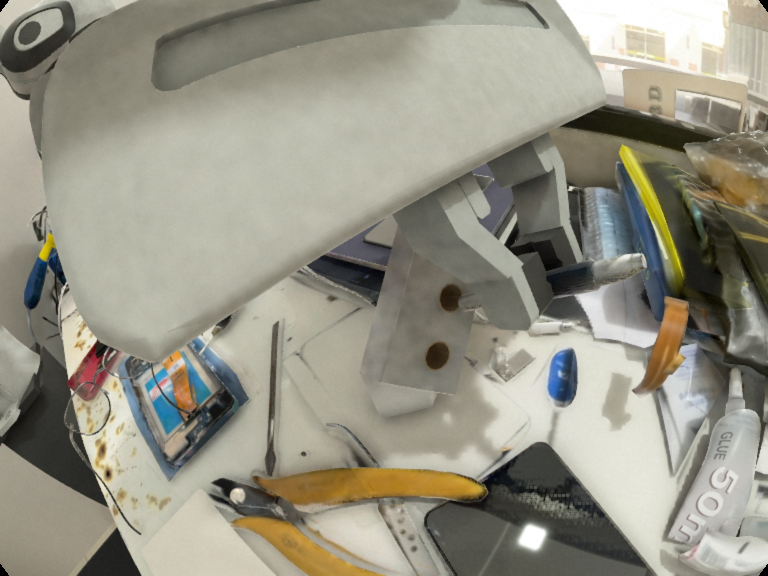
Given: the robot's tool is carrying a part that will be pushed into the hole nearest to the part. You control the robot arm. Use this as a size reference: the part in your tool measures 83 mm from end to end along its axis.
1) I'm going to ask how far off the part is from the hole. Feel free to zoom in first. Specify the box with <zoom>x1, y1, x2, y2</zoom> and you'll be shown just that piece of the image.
<zoom>400, 250, 500, 350</zoom>
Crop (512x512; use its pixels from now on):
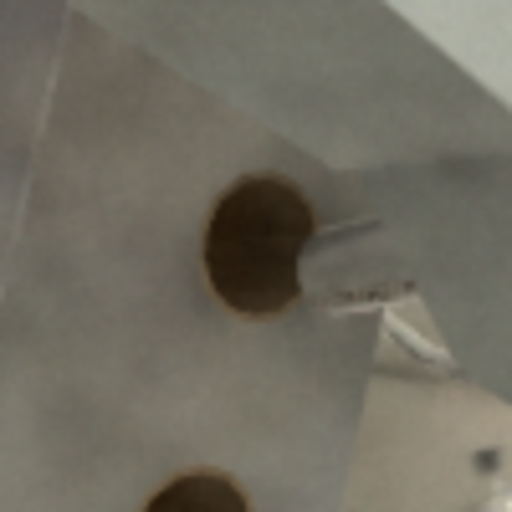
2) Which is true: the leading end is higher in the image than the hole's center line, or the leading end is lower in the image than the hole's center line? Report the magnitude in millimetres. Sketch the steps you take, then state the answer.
Leading end at (327, 272), hole at (262, 247)
Gap along the axis ≈ 9.3 mm
Pushed straight in, it lands at (261, 273)
Its miss has a component of 26.1 px toward the bottom of the picture
Scale that way ≈ 11.14 px/mm
Offset = 26.1 / 11.14 = 2.3 mm
Final answer: lower, 2.3 mm
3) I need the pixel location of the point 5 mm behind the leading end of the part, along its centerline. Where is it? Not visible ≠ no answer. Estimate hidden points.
(361, 265)
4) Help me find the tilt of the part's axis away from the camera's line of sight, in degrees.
36°
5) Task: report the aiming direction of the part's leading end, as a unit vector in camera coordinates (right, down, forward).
[-0.36, 0.16, 0.92]
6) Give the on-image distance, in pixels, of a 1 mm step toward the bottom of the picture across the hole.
11.1
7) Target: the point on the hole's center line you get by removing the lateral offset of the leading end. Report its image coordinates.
(327, 245)
